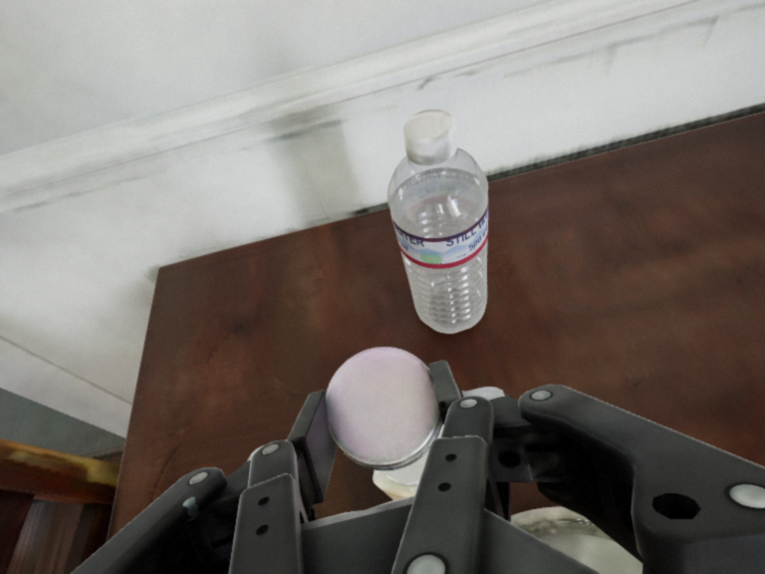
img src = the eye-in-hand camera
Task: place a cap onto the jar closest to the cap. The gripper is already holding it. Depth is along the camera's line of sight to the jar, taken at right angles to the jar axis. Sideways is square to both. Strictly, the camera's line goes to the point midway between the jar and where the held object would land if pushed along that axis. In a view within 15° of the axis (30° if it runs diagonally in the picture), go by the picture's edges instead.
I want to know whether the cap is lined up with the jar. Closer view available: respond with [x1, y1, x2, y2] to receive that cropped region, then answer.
[280, 284, 570, 574]
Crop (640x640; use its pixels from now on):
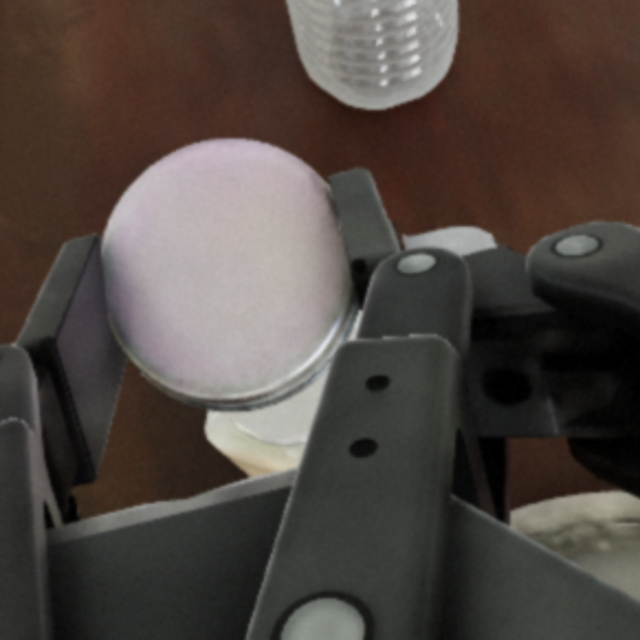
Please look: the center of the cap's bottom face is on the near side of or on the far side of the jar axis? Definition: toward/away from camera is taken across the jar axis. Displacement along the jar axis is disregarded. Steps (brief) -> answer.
Lower end at (233, 274), jar at (280, 352)
Gap along the axis ≈ 78.3 mm
Pushed straight on, it lands at (294, 381)
Its miss has a component of 32.6 px to the near side
Scale that way ≈ 4.21 px/mm
Offset = 32.6 / 4.21 = 7.7 mm
So: Near side
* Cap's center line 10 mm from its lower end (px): (223, 261)
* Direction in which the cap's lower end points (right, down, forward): [0.17, 0.46, 0.87]
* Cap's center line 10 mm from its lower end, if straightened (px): (221, 254)
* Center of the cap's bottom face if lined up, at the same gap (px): (214, 236)
